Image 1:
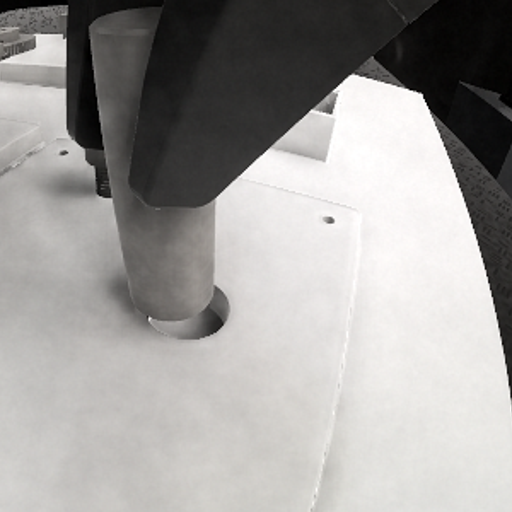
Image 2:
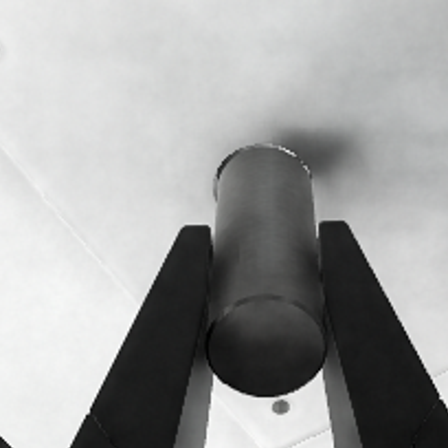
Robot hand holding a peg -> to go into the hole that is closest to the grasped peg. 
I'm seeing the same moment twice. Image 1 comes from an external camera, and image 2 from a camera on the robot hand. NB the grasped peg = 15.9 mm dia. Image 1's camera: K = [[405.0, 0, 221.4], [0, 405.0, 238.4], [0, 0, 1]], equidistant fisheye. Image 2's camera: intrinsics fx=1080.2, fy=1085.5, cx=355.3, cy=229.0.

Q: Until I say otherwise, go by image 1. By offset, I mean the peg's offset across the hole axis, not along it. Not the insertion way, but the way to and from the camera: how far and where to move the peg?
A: 2 mm farther from the camera
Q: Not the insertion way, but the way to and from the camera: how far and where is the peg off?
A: 2 mm too close to the camera
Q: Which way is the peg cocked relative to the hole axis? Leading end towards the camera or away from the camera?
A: Away
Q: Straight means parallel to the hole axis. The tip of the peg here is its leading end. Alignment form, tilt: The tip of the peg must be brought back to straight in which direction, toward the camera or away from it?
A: The tip must be brought back 3° toward the camera.
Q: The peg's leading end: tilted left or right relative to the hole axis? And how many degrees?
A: Right, 4°
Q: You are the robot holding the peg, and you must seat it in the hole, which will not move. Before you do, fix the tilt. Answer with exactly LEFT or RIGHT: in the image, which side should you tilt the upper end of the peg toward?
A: RIGHT
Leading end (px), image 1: [172, 289]
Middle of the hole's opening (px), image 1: [187, 305]
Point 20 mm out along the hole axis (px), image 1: [190, 228]
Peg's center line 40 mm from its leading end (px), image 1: [157, 84]
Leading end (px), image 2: [265, 189]
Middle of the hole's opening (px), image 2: [262, 188]
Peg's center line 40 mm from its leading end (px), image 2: [266, 312]
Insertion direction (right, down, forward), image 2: [-0.09, -0.53, 0.84]
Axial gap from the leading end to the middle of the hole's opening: 7 mm
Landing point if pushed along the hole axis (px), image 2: [264, 170]
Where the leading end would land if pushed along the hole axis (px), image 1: [172, 312]
